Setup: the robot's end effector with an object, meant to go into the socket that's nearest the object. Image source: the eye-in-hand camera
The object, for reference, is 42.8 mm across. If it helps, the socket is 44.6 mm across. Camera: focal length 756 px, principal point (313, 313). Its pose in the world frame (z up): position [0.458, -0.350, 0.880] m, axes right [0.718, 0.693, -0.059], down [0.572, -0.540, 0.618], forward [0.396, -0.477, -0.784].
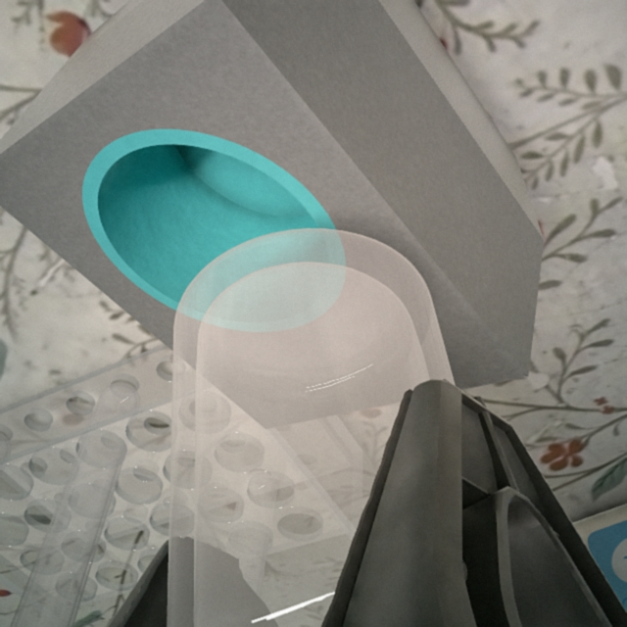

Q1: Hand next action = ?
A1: Swing the object's tail end 19° left and 8° to the far side, pivoting on its leading end. Move the object 19 mm left and 7 mm to the far side. Then slide it straight in.
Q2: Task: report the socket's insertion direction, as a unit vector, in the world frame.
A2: [0.00, 0.30, -0.95]
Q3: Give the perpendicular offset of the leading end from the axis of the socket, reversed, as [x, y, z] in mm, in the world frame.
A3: [-14.7, -13.5, -4.2]
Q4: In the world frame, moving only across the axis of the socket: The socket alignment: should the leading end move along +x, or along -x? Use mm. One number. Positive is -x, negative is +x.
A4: 15
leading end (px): (302, 308)
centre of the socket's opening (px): (212, 243)
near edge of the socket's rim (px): (239, 159)
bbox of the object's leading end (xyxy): [183, 221, 418, 377]
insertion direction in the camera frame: [0.26, -0.75, 0.61]
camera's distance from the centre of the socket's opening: 14.1 cm
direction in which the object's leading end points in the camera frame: [-0.10, -0.76, 0.64]
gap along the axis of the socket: 11 mm
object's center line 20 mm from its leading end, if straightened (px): (267, 405)
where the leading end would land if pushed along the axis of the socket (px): (319, 262)
